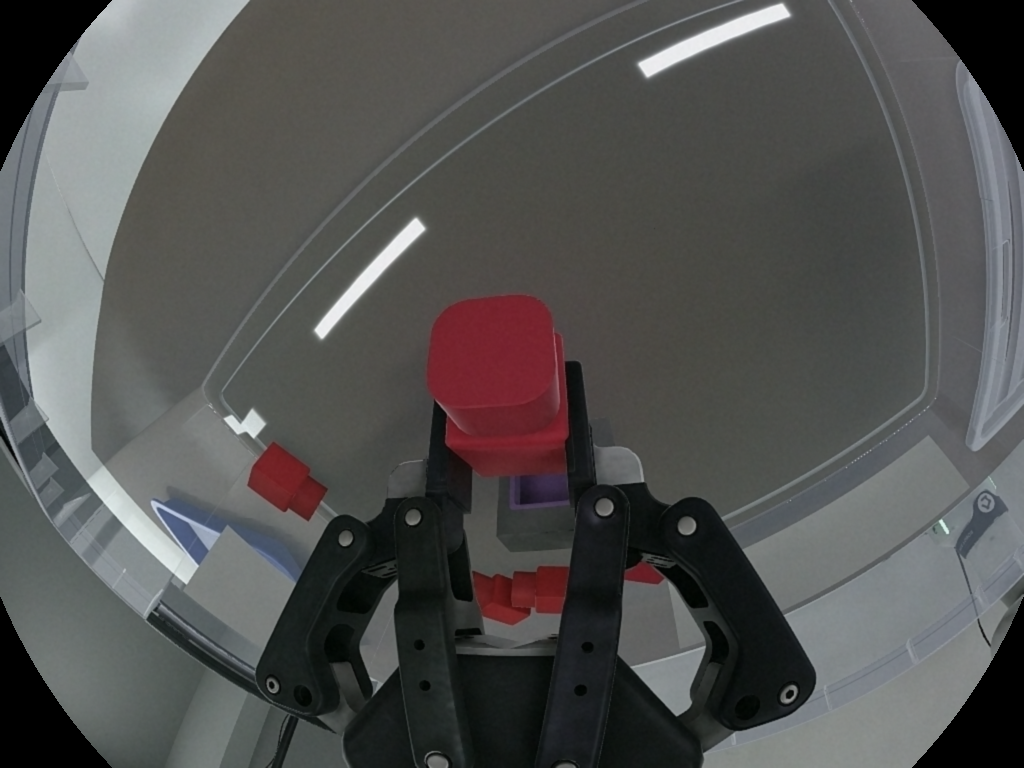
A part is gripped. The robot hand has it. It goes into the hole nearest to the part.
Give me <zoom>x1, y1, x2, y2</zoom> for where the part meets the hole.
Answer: <zoom>270, 250, 730, 710</zoom>
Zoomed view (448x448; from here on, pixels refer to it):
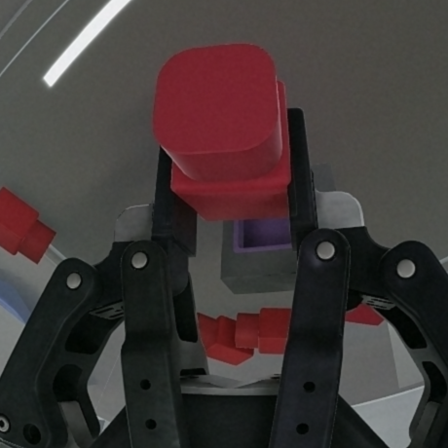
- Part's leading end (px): [246, 176]
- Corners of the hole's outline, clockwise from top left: [239, 187], [304, 179], [310, 241], [237, 248]
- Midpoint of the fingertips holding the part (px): [236, 130]
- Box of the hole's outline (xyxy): [237, 179, 310, 248]
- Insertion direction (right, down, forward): [0.24, 0.64, 0.73]
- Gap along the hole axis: 45.9 mm
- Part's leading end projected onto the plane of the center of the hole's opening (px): [268, 230]
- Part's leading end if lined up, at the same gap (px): [253, 155]
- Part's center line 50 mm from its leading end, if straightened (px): [205, 71]

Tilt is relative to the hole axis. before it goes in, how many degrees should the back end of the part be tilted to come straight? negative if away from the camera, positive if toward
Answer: -16°

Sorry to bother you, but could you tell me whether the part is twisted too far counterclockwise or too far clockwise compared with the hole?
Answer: Clockwise

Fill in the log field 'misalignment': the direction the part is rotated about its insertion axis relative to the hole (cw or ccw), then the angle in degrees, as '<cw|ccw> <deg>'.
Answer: cw 2

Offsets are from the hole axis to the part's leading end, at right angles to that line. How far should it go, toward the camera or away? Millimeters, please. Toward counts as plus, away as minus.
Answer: -8.0 mm

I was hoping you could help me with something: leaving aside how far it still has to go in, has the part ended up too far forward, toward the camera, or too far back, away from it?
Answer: forward
